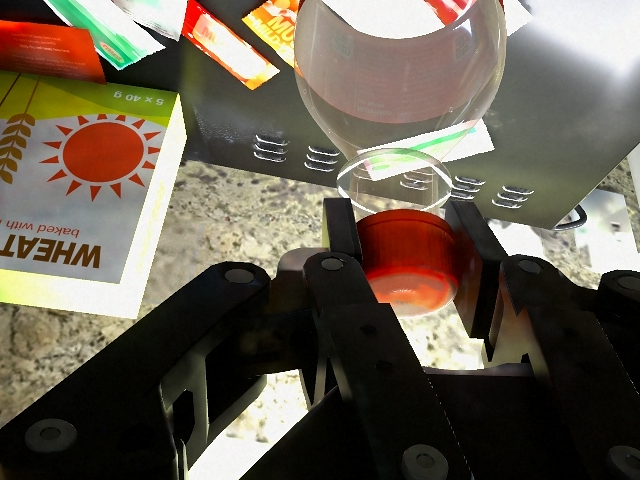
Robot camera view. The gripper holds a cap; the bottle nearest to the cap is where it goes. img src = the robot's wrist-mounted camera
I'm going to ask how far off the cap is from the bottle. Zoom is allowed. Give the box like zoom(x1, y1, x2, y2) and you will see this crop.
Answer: zoom(290, 40, 560, 310)
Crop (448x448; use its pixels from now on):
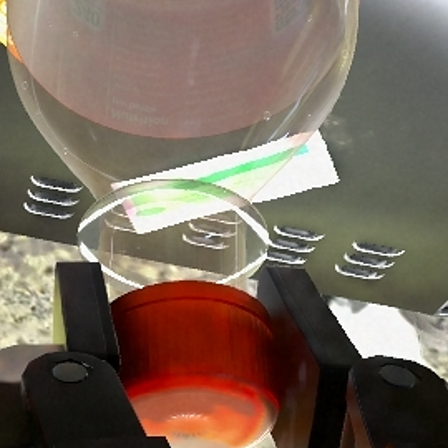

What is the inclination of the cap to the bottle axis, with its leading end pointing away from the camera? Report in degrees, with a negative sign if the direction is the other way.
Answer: 1

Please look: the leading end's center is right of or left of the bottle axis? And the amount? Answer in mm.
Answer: Right, 2 mm

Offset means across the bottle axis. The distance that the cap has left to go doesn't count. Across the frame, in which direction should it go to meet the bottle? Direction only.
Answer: left

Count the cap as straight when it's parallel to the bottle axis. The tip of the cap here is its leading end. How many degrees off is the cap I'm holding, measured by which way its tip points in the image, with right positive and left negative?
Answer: -4°

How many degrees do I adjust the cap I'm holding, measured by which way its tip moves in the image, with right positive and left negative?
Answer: 4°
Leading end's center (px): (179, 333)
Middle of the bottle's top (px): (171, 248)
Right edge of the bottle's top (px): (269, 249)
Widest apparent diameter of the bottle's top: 191 px
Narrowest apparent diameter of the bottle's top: 116 px
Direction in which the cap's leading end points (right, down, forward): [0.01, -0.83, 0.55]
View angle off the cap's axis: 57°
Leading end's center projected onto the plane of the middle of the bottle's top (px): (181, 248)
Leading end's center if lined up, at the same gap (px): (169, 333)
